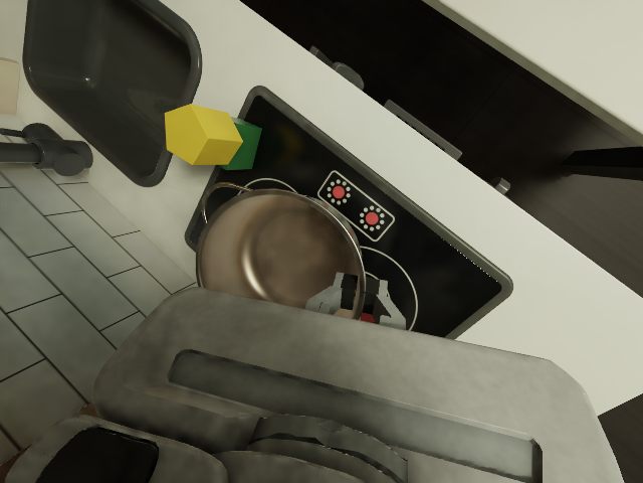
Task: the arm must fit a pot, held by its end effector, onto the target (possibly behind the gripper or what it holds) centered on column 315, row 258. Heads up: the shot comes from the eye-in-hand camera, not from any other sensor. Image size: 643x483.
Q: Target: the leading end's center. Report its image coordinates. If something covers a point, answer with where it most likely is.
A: (299, 258)

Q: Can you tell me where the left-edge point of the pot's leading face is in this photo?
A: (249, 253)

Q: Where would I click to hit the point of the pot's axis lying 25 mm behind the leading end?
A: (289, 267)

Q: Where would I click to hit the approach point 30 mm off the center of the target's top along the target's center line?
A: (302, 269)

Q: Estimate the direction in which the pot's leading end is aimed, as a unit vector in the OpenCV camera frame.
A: [0.24, -0.23, 0.94]

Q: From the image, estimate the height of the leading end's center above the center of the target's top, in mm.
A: 34.0 mm

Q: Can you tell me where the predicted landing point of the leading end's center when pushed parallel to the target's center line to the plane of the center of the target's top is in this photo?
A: (314, 247)

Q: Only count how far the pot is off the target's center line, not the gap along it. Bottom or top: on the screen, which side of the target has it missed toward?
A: top

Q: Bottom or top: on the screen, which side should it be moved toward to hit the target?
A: bottom

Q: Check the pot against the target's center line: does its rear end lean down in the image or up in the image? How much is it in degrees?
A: Up, 2°

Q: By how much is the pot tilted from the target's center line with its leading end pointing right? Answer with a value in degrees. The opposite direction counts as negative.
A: -7

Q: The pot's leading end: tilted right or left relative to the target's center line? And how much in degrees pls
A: Left, 7°
